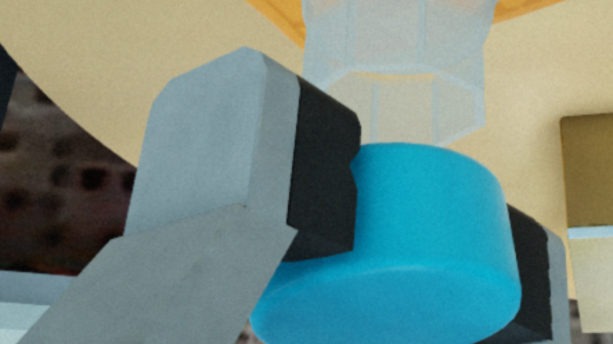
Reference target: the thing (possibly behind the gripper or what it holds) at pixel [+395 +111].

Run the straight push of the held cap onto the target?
No. Swing the held cap's tail end 6° left and 5° away from the camera, pivoting on its leading end. Move the held cap 1.9 mm right and 3.6 mm away from the camera. Then push it straight on.

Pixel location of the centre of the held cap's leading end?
(377, 204)

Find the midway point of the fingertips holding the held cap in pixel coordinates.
(386, 154)

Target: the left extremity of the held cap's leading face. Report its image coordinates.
(249, 212)

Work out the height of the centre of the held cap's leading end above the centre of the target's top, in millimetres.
15.1 mm

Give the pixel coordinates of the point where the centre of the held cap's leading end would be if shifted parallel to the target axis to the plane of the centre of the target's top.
(381, 97)

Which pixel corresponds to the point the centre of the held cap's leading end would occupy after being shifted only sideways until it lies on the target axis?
(392, 216)
